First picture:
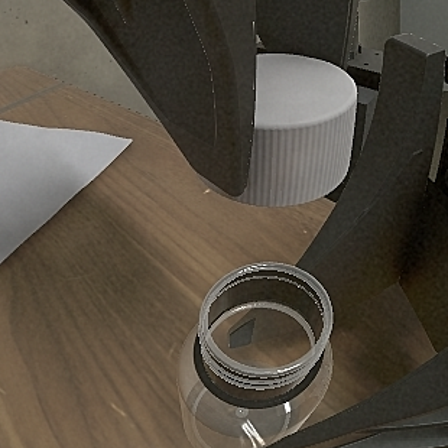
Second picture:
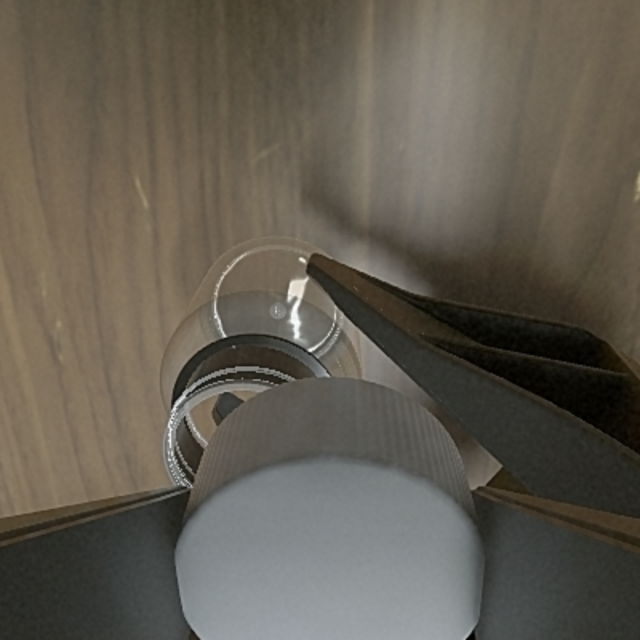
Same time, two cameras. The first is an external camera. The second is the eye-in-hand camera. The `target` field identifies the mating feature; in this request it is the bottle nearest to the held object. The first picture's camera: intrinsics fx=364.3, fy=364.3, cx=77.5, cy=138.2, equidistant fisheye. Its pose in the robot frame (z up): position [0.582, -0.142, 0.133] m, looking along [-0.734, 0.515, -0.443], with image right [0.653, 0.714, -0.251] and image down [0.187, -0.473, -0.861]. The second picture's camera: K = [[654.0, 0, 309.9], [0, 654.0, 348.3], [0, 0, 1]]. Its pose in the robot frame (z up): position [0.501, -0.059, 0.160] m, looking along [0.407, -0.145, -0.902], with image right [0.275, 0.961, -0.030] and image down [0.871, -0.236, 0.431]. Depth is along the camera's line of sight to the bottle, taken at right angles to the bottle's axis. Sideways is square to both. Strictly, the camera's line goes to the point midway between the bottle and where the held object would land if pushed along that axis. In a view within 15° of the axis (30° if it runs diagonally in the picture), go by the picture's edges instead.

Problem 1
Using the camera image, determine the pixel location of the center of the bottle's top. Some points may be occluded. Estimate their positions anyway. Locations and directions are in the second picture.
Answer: [247, 458]
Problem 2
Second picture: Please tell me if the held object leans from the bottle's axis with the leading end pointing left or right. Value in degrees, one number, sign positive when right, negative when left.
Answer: 0
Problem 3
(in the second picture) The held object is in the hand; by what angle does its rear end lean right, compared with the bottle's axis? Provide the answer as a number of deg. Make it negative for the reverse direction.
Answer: 0
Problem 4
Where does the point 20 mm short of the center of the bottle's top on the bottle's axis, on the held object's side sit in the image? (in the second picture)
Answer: [232, 529]
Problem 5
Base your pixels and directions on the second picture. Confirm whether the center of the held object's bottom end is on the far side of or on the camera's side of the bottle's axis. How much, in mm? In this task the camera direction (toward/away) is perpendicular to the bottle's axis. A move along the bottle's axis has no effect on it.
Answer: camera's side, 16.5 mm
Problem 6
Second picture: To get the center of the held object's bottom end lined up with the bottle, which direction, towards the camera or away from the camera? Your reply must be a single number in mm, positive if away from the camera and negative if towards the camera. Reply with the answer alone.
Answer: 16.5
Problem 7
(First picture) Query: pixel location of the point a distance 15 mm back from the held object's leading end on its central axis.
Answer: [274, 94]
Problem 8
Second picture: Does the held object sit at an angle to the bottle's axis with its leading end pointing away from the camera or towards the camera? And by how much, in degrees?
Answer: 0 deg
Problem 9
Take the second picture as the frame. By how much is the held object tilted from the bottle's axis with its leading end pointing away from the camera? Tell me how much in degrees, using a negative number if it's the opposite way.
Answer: 0
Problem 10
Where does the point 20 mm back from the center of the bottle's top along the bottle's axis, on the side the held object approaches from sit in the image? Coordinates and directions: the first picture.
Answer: [278, 256]
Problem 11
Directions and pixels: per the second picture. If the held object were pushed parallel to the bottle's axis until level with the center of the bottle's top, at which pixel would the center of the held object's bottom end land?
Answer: [335, 391]
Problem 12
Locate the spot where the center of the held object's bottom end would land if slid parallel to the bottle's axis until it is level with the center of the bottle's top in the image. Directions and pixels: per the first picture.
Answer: [268, 244]
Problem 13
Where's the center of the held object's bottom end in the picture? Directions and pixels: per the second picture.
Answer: [336, 493]
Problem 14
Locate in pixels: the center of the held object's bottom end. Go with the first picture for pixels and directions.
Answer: [274, 154]
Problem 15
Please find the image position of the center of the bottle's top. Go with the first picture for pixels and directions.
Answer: [267, 312]
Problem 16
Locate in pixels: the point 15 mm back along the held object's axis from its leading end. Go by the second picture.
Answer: [336, 572]
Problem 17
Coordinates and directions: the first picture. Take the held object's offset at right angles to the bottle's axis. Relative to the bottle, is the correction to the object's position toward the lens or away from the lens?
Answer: Toward the lens
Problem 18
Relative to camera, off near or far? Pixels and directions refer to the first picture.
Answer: Far
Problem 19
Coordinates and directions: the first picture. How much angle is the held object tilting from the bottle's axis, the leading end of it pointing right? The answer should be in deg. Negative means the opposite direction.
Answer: 0
